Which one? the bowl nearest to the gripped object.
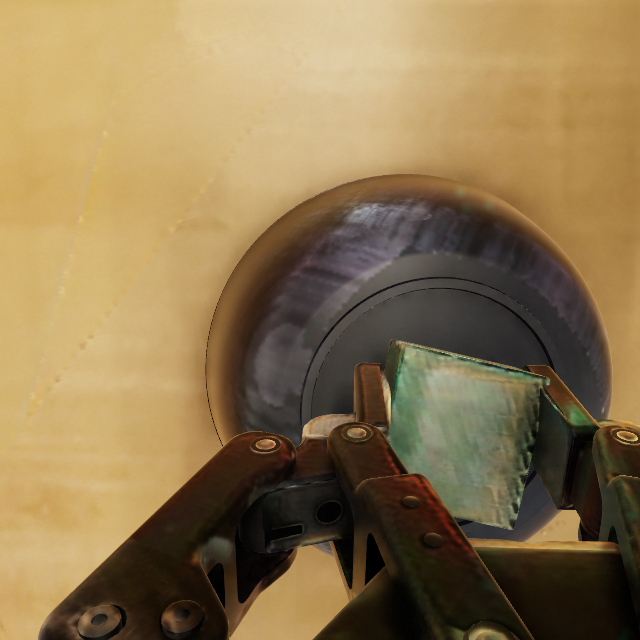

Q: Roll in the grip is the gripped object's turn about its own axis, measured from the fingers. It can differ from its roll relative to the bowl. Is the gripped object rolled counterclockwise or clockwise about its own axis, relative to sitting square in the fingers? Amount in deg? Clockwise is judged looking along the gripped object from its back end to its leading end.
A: 11° clockwise

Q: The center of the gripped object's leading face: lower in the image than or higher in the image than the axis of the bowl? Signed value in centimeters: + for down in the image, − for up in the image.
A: -0.58

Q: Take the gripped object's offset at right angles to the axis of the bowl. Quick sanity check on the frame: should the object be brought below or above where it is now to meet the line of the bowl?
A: Below

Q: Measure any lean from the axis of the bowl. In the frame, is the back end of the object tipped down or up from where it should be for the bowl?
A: up

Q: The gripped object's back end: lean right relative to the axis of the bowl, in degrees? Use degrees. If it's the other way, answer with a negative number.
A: -3

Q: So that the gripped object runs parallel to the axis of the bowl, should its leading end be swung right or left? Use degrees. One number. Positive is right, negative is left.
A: -3

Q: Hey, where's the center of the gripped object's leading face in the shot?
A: (437, 417)

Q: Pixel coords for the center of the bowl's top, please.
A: (431, 411)

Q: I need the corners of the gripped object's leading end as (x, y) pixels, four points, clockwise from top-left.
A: (390, 338), (516, 366), (484, 496), (360, 468)

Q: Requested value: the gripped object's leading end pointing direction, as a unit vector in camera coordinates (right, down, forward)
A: [0.02, -0.05, 1.00]

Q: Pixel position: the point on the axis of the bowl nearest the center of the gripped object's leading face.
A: (450, 436)

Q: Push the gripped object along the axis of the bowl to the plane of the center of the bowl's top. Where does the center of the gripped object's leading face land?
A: (420, 395)

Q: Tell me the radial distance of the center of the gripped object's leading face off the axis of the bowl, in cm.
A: 0.70
